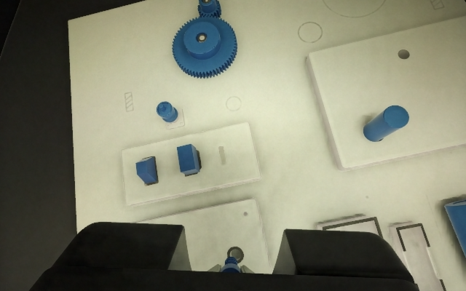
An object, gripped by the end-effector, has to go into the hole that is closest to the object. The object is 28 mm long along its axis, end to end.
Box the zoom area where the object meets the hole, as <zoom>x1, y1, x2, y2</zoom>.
<zoom>180, 191, 280, 291</zoom>
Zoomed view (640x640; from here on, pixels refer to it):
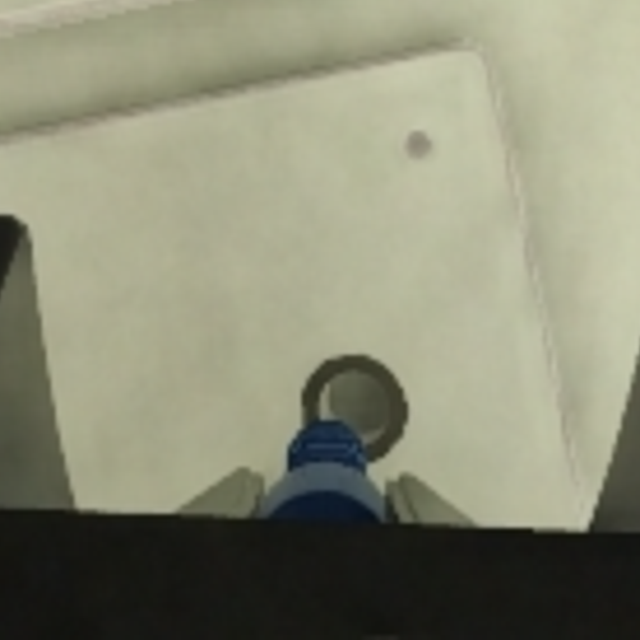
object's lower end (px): x=326, y=459
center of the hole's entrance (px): x=353, y=409
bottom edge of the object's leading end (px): x=326, y=501
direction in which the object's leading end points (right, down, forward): [0.00, 0.11, 0.99]
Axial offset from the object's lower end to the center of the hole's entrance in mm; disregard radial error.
Unclear from nearly end-on: about 18 to 41 mm. A side view would help.
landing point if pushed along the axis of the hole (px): x=354, y=409
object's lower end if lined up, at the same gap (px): x=325, y=460
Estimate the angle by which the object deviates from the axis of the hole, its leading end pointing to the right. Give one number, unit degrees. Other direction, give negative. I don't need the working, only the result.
-6
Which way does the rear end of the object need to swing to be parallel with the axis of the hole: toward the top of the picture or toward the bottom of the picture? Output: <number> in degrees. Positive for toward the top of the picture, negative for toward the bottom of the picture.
7
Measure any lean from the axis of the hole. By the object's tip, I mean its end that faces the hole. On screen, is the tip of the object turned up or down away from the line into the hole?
up
